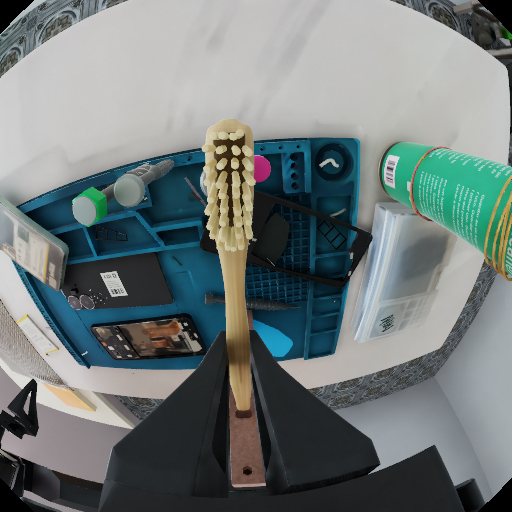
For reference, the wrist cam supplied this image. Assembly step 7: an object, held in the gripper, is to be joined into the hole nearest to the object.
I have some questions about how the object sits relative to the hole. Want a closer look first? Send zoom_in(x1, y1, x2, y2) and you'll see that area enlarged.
zoom_in(190, 350, 290, 450)
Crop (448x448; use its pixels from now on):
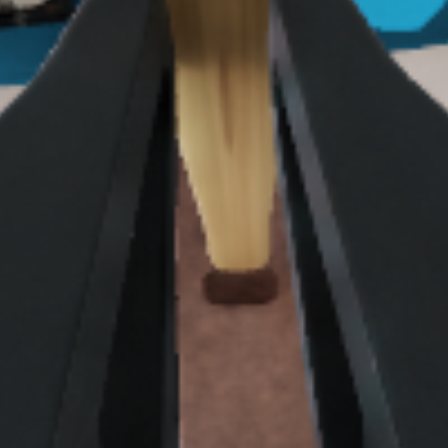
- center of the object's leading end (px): (240, 264)
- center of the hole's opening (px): (240, 286)
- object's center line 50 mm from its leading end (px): (232, 164)
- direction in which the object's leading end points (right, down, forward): [-0.02, 0.81, 0.59]
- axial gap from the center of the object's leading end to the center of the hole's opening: 4 mm
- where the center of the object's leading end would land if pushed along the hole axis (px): (241, 272)
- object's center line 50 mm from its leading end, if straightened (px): (233, 127)
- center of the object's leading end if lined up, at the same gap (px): (240, 278)
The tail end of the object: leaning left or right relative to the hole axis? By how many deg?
0 degrees
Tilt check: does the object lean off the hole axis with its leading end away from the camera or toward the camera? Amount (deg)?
away, 7 degrees
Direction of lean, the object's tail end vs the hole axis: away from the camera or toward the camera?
toward
